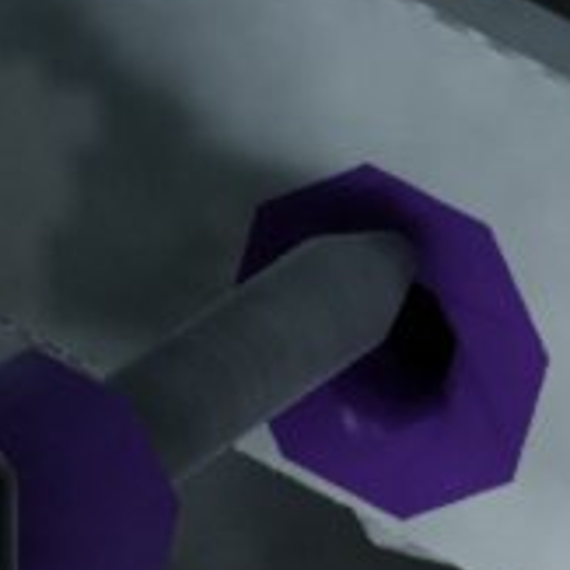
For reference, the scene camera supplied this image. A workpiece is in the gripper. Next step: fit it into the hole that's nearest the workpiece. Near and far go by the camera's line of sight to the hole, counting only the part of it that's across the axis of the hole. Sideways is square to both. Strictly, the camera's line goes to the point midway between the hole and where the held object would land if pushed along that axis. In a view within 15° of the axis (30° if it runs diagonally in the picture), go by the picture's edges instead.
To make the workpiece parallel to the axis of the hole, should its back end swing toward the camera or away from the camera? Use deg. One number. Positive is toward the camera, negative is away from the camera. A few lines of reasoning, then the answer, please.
Leading end at [399, 254]
30 mm back along its center line: [37, 499]
If it were straight, that would be at [71, 457]
The difference has a component of 52.9 px away from the camera
At about 17.14 px/mm, that's 52.9 / 17.14 = 3.1 mm
Its back end leans asin(3.1 / 30) = 6° that way, so its leading end points toward the camera
So: 6
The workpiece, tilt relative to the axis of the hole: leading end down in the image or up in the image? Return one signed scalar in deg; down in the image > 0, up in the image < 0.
-2
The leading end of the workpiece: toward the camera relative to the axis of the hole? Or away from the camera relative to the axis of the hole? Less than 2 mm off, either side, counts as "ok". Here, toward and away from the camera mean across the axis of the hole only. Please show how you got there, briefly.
Leading end at [399, 254], hole at [385, 342]
Gap along the axis ≈ 1.1 mm
Pushed straight in, it lands at [411, 246]
Its miss has a component of 72.7 px toward the camera
Scale that way ≈ 16.72 px/mm
Offset = 72.7 / 16.72 = 4.3 mm
So: Toward
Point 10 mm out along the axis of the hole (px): [279, 409]
